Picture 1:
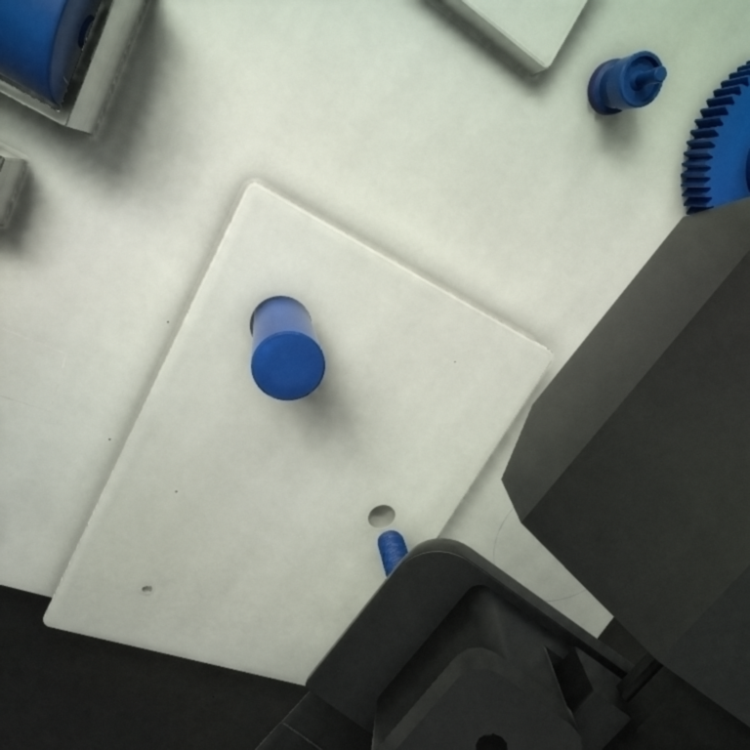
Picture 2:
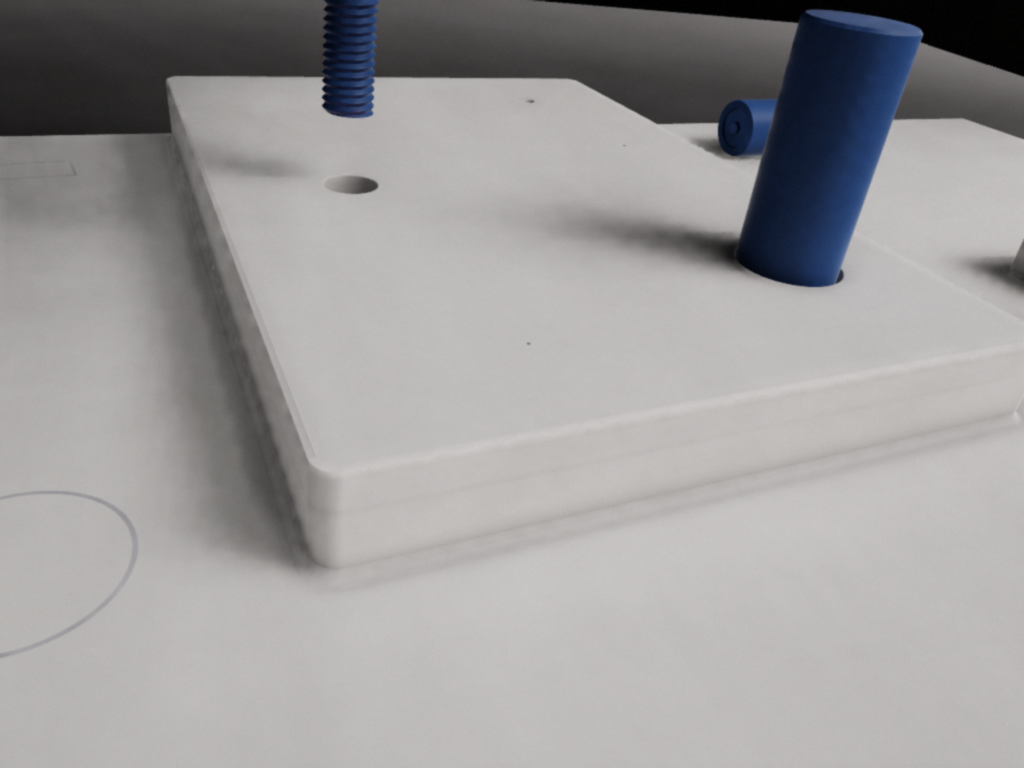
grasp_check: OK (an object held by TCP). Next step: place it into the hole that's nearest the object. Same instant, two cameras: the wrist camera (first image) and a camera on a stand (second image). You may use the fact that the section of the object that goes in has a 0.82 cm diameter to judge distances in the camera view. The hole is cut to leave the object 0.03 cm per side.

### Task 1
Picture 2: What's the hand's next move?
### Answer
It's lined up and straight, so push it straight in.
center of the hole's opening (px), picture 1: [381, 517]
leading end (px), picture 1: [390, 540]
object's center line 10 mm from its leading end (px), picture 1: [397, 561]
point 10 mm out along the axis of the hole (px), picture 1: [388, 535]
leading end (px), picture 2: [347, 111]
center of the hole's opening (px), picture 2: [350, 183]
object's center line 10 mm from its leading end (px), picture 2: [349, 46]
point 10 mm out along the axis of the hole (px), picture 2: [350, 124]
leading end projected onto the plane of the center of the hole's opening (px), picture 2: [348, 183]
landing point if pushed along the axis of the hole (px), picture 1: [382, 518]
